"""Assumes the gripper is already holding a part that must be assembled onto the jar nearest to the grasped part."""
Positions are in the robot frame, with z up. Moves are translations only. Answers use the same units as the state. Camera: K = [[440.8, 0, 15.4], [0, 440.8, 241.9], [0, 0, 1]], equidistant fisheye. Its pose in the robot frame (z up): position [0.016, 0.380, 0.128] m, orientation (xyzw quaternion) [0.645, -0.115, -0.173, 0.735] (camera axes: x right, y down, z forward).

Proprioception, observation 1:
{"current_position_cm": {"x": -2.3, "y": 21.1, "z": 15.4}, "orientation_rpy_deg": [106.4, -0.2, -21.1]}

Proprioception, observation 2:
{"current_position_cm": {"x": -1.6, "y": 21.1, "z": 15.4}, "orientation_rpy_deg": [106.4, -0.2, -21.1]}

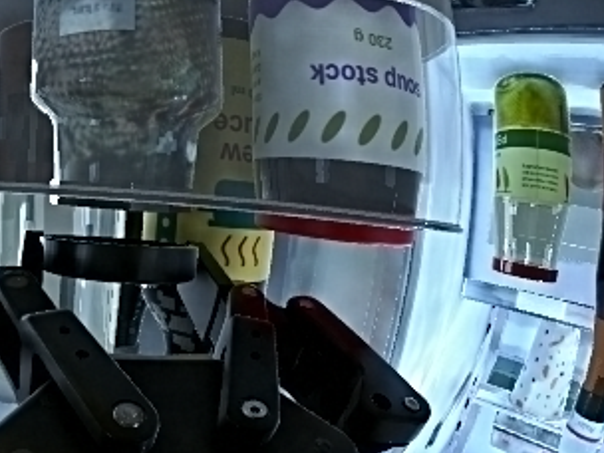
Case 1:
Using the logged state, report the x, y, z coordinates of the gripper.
{"x": -1.6, "y": 21.1, "z": 15.4}
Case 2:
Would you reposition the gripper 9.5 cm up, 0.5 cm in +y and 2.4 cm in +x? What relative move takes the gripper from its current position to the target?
{"x": 2.4, "y": 0.5, "z": 9.5}
